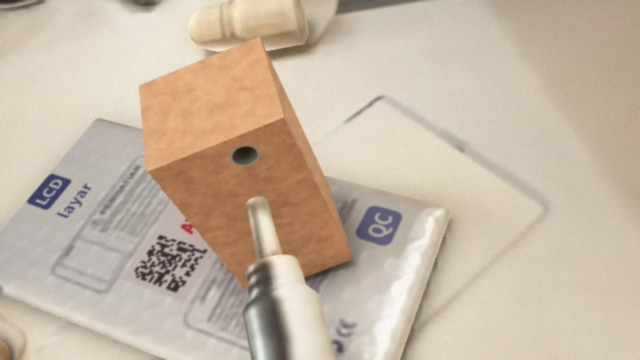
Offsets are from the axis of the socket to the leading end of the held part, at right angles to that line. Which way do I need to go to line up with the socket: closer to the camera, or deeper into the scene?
Deeper into the scene.

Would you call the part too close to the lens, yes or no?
Yes

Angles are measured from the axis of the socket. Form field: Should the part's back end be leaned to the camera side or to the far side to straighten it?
The back end should be leaned 11° to the camera side.

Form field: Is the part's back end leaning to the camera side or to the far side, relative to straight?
The back end leans 11° to the far side.

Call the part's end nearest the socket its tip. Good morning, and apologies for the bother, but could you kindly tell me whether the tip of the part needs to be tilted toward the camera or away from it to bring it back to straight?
Away
